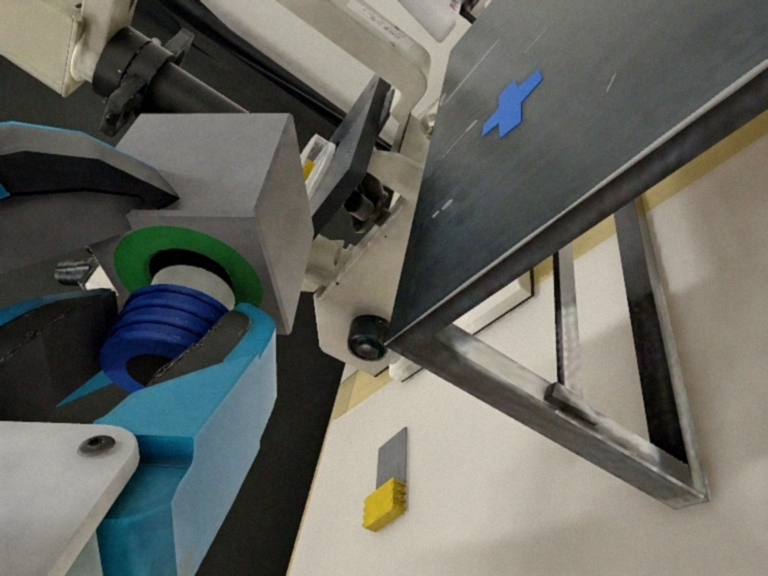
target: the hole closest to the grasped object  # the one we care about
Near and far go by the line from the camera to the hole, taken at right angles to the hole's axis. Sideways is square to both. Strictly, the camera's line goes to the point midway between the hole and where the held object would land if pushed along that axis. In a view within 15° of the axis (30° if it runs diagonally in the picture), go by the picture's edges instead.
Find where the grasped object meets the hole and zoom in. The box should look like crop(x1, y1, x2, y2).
crop(80, 220, 260, 400)
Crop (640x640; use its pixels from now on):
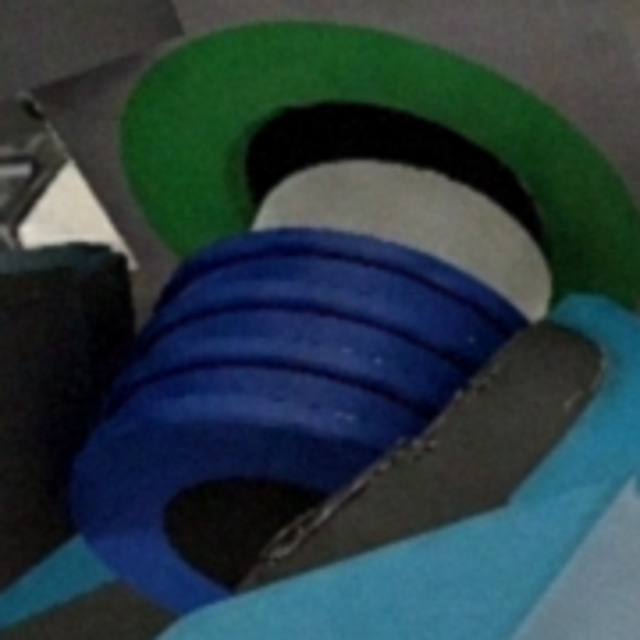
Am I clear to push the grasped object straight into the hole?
No. Move the grasped object 3.5 mm to the left and 1.6 mm toward the viewer. Then slide it straight in.
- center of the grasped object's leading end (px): x=408, y=256
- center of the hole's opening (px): x=389, y=216
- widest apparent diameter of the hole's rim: 327 px
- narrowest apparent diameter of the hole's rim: 192 px
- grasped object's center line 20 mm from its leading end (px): x=352, y=396
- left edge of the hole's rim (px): x=230, y=158
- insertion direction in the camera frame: [0.05, -0.74, 0.67]
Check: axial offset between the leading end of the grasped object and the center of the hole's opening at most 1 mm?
no
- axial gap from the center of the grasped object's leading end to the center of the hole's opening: 3.2 mm
